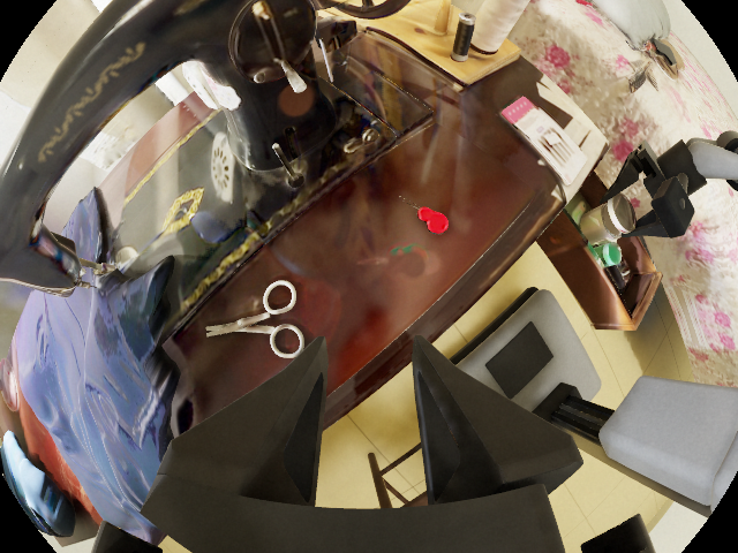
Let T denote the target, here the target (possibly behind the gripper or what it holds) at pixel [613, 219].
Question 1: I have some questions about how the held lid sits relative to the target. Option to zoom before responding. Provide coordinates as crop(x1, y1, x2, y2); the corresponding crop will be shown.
crop(580, 160, 700, 280)
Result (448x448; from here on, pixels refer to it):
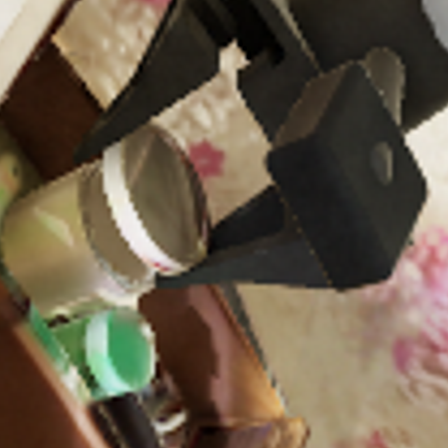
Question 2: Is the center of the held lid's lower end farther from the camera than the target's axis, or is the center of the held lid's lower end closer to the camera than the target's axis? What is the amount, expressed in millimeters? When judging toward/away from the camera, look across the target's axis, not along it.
Unclear from this view: somewhere between 10.0 mm closer and 2.0 mm farther. I'd look again from closer, or from another side.
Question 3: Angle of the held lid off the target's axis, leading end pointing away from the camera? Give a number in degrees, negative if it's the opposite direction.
-3
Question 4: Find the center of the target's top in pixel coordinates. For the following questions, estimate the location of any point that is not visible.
[126, 223]
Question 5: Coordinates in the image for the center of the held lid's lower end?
[150, 200]
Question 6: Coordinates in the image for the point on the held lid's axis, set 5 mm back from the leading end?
[159, 195]
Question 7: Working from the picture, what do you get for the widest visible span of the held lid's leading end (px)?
155
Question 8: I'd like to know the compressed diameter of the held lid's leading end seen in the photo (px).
75
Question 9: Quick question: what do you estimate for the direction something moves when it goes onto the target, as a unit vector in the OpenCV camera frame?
[0.00, 0.13, 0.99]
